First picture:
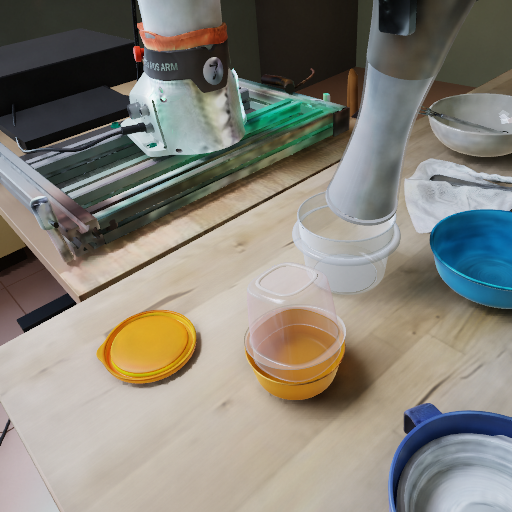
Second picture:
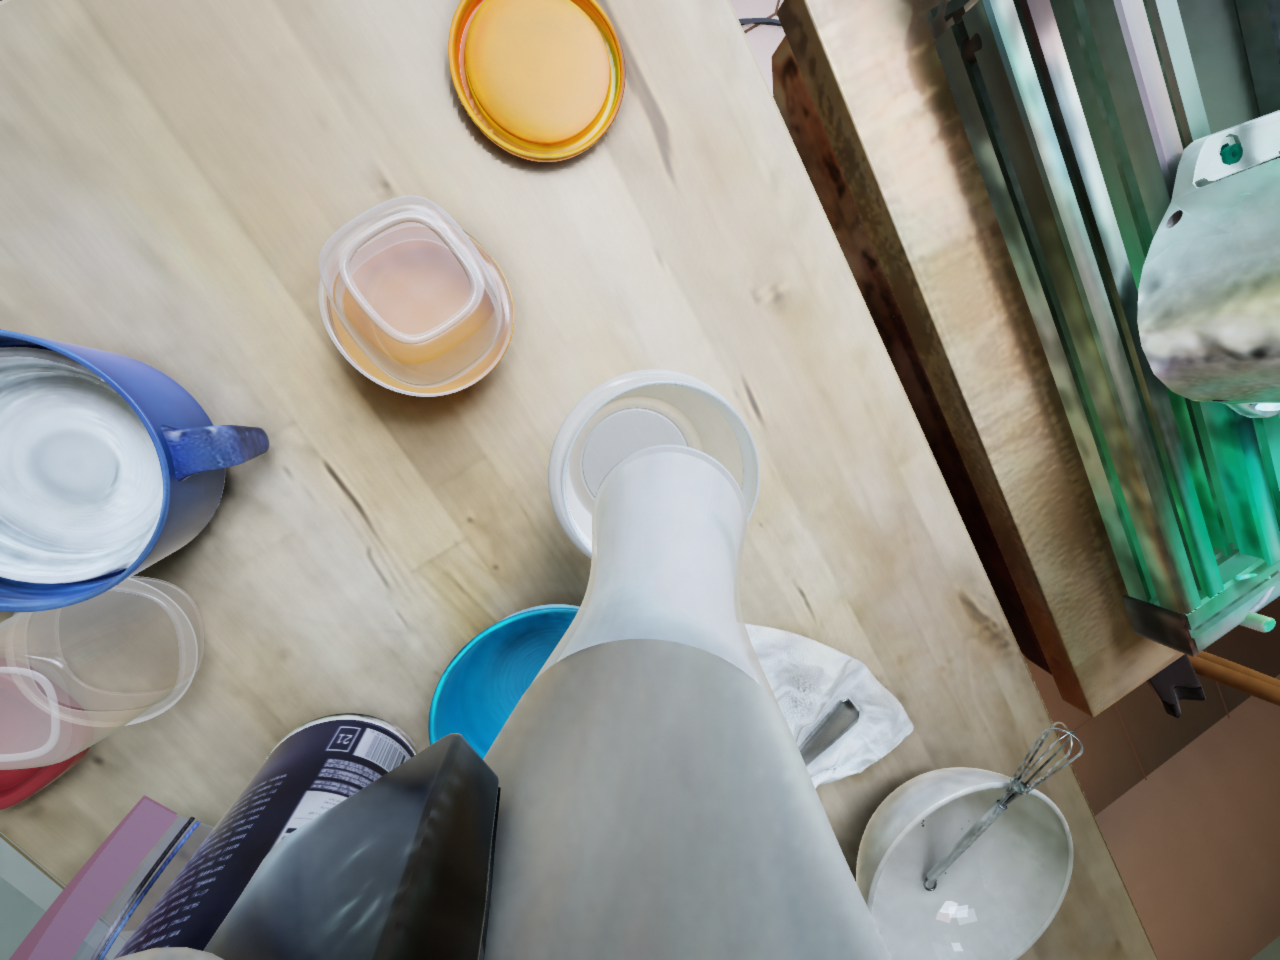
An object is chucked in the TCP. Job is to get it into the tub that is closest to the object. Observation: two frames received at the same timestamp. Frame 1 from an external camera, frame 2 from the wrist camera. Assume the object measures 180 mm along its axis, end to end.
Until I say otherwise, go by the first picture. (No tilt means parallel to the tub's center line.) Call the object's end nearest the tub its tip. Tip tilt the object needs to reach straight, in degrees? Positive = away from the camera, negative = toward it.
-12°
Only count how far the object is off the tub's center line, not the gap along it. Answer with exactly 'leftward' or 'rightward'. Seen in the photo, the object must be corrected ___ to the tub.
leftward
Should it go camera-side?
Yes.
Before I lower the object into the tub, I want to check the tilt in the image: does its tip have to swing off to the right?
Yes
